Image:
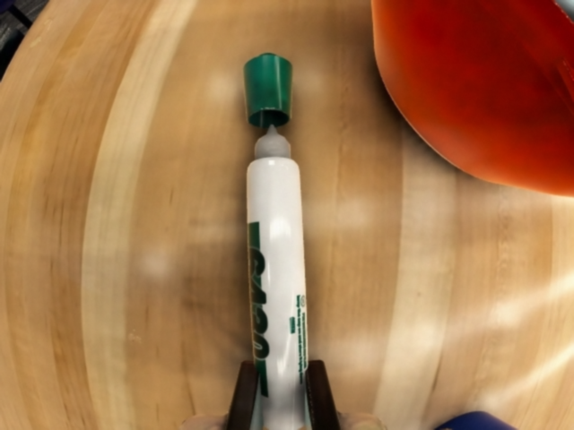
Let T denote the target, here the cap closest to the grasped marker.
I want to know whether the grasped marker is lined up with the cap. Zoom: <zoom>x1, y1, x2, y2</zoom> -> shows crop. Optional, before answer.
<zoom>180, 70, 360, 250</zoom>
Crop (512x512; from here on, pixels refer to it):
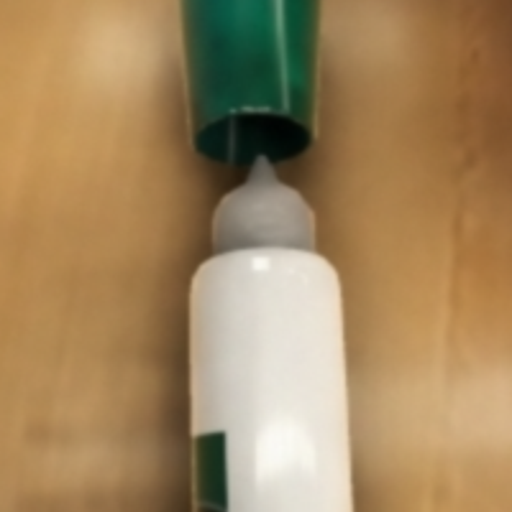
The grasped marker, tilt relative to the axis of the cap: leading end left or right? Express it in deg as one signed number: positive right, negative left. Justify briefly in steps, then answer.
Leading end at (261, 157)
30 mm back along its center line: (268, 396)
If it were straight, that would be at (269, 397)
The difference has a component of 1.1 px left
At about 8.85 px/mm, that's 1.1 / 8.85 = 0.1 mm
Its tail end leans asin(0.1 / 30) = 0° that way
Answer: 0
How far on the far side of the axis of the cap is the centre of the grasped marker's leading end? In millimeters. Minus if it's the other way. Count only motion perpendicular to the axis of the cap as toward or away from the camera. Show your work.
Leading end at (261, 157), cap at (252, 141)
Gap along the axis ≈ 1.3 mm
Pushed straight in, it lands at (261, 148)
Its miss has a component of 7.4 px away from the camera
Scale that way ≈ 3.64 px/mm
Offset = 7.4 / 3.64 = 2.0 mm
Answer: 2.0
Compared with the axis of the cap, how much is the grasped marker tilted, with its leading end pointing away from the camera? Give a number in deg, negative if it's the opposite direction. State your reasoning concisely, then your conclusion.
If it were straight, the grasped marker would be seen about 64° from end-on
It's seen about 63° from end-on
Its tail end leans 64 - 63 = 1° toward the camera, so its leading end points away from the camera
Answer: 1
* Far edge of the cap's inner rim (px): (253, 165)
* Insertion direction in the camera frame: [-0.04, -0.99, 0.11]
